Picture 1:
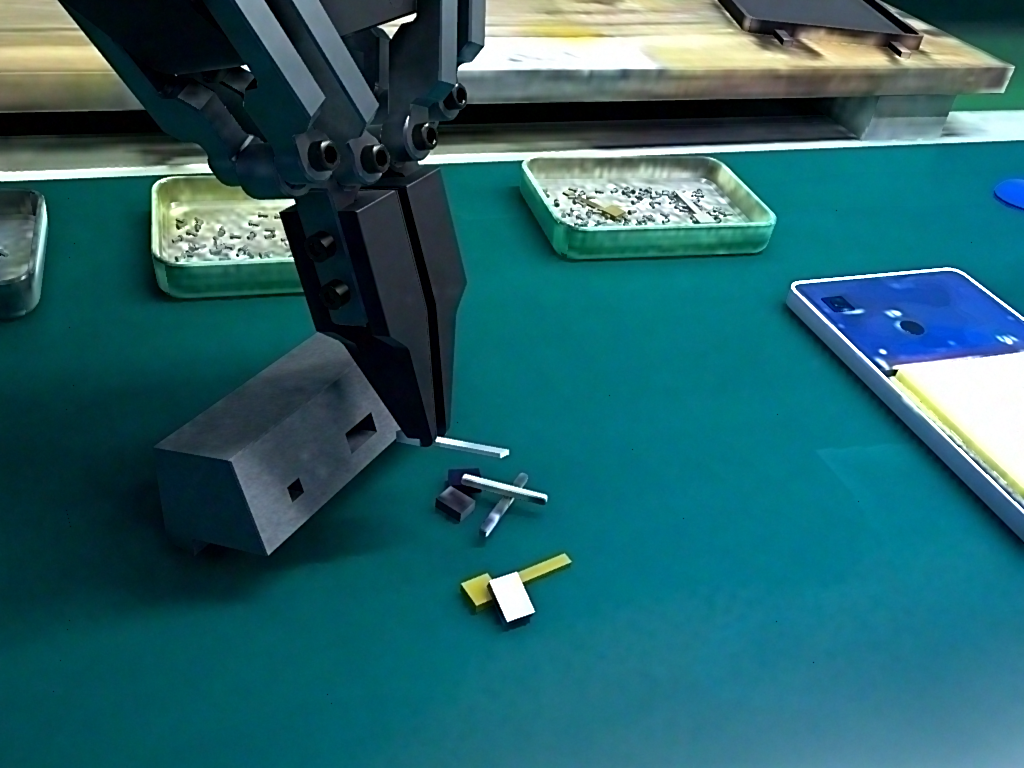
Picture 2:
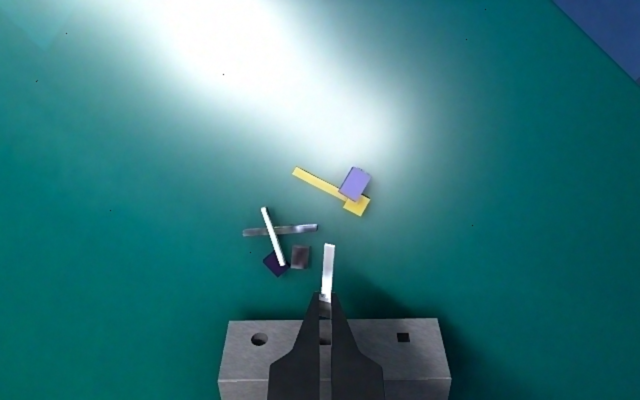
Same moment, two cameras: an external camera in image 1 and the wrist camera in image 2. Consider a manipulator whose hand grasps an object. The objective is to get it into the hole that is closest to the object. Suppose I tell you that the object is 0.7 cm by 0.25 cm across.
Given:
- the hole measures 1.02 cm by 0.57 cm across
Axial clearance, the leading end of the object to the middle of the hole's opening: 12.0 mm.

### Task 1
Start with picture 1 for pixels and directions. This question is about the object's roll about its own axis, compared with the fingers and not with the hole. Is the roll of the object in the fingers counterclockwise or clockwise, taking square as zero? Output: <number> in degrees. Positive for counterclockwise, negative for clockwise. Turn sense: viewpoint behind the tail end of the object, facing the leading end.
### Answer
-16
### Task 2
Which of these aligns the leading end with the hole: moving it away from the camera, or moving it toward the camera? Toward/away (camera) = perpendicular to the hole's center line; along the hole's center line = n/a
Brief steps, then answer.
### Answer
Picture 1: leading end at (406, 432), hole at (361, 432)
Picture 2: leading end at (324, 314), hole at (331, 338)
Let g be the gap along the axis, d the offset away from picture 1's camera, and s the offset downward in picture 1
s ≈ -1.5 mm
In picture 1 it looks 10.2 mm out along the axis: 0.77 g + 0.64 d = 10.2
In picture 2 it looks -2.0 mm across the axis (right is positive): -0.8 d + 0.59 s = -2.0
Solving: g = 12.1 mm, d = 1.4 mm
Answer: Toward
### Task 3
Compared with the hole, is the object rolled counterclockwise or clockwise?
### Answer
Clockwise
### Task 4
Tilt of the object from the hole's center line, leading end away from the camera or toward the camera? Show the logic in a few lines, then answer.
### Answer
If it were straight, the object would be seen about 53° from end-on
It's seen about 50° from end-on
Its tail end leans 53 - 50 = 3° toward the camera, so its leading end points away from the camera
Answer: Away
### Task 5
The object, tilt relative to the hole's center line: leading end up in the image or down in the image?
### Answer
Up
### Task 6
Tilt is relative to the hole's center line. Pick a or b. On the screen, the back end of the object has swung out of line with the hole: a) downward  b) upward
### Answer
a
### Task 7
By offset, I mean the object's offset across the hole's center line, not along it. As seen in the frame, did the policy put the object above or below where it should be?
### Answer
Above
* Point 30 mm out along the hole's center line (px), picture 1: (466, 447)
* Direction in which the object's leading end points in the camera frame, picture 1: [-0.82, -0.11, 0.56]
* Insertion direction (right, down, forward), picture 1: [-0.86, -0.08, 0.51]
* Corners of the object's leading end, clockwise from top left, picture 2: (315, 308), (336, 313), (334, 319), (312, 314)
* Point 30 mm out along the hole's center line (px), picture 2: (330, 271)
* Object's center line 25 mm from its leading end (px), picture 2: (328, 254)
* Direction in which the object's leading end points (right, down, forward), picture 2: [-0.04, 0.82, 0.58]
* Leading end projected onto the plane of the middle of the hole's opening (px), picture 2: (325, 339)
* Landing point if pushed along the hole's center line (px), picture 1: (366, 427)
